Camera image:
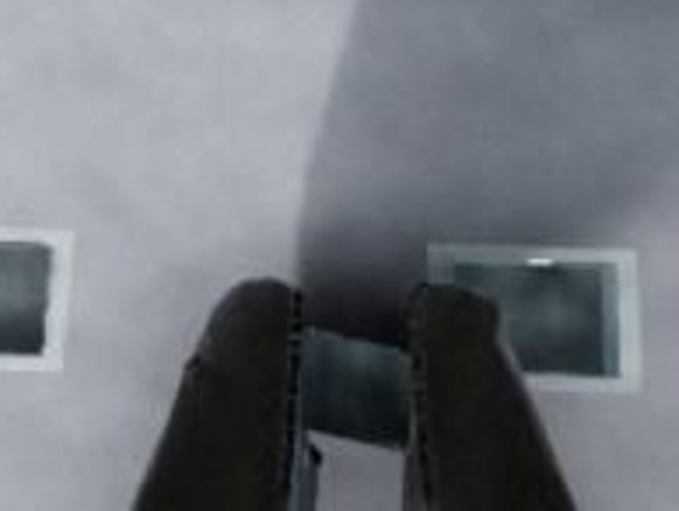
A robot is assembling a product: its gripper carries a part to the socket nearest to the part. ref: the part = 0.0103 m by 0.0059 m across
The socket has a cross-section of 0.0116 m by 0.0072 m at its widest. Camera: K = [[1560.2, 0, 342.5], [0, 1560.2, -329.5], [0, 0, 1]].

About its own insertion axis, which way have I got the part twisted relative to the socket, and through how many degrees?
Clockwise, through 10 degrees.
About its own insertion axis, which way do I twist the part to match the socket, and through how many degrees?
Counterclockwise, through 10 degrees.
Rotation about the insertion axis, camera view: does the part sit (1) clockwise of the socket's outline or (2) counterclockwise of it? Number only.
1
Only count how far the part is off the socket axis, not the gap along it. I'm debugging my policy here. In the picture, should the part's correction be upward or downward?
Upward
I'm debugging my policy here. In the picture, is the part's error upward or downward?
Downward
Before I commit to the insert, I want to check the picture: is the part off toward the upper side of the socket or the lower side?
It's off toward the lower side in the picture.
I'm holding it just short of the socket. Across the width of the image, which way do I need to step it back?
To the right.
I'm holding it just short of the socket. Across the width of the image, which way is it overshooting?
To the left.
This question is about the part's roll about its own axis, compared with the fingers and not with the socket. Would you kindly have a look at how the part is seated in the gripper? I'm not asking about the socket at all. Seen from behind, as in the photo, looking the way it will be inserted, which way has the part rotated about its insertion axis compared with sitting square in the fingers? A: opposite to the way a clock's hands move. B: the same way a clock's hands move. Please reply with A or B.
B
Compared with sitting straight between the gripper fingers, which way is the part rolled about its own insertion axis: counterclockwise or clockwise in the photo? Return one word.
clockwise
